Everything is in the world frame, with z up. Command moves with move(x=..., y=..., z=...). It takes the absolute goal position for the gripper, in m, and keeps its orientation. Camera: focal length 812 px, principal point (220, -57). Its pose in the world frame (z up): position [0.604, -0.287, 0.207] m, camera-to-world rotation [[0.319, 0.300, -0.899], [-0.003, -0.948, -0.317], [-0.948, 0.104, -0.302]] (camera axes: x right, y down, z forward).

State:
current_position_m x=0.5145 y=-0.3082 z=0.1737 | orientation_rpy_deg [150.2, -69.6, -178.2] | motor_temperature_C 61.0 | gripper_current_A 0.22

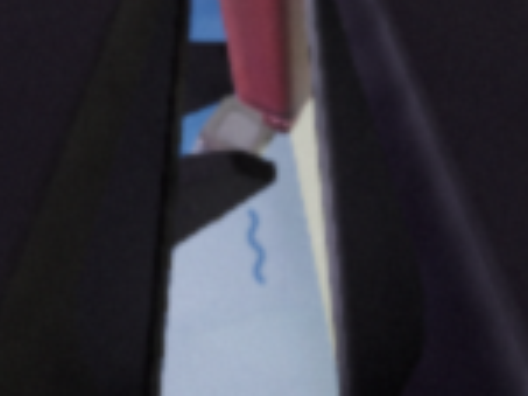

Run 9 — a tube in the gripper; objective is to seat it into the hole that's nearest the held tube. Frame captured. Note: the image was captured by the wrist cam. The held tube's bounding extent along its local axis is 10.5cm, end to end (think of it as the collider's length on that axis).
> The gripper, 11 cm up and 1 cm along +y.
move(x=0.5145, y=-0.2982, z=0.2837)
